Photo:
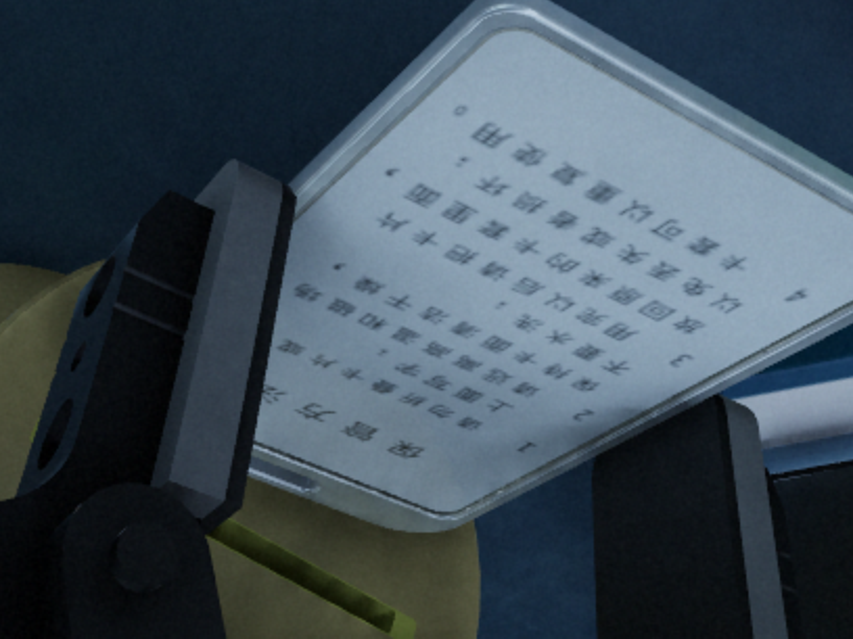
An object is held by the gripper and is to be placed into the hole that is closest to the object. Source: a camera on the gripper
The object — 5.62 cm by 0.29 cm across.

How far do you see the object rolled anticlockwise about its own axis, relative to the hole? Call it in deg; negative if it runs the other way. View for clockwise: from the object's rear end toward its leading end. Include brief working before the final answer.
Across its leading end, its midline runs from (108, 414) to (398, 524)
Matched to the hole, that would run from (115, 394) to (395, 544)
So it's rolled about 7° anticlockwise
Answer: 7
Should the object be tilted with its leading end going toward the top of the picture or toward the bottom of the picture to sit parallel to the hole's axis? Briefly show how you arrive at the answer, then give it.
Leading end at (260, 472)
50 mm back along its center line: (466, 329)
If it were straight, that would be at (479, 364)
The difference has a component of 37.7 px toward the top of the picture
At about 9.01 px/mm, that's 37.7 / 9.01 = 4.2 mm
Its rear end leans asin(4.2 / 50) = 5° that way, so its leading end points toward the bottom of the picture
Answer: Up
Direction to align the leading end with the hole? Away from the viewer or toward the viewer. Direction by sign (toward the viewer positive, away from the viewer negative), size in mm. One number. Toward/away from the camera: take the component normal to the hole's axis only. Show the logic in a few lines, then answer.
Leading end at (260, 472), hole at (234, 536)
Gap along the axis ≈ 7.7 mm
Pushed straight in, it lands at (233, 484)
Its miss has a component of 18.6 px away from the viewer
Scale that way ≈ 6.22 px/mm
Offset = 18.6 / 6.22 = 3.0 mm
Answer: 3.0
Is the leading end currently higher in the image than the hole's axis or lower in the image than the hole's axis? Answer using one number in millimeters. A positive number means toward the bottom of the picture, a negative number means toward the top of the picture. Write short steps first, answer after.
Leading end at (260, 472), hole at (234, 536)
Gap along the axis ≈ 7.7 mm
Pushed straight in, it lands at (233, 484)
Its miss has a component of 47.1 px toward the top of the picture
Scale that way ≈ 7.19 px/mm
Offset = 47.1 / 7.19 = 6.6 mm
Answer: -6.6
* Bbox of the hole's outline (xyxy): [54, 429, 396, 634]
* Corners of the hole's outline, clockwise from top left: (65, 429), (396, 611), (390, 634), (54, 452)
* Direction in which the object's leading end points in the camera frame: [-0.54, 0.50, 0.68]
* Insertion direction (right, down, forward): [-0.57, 0.42, 0.70]
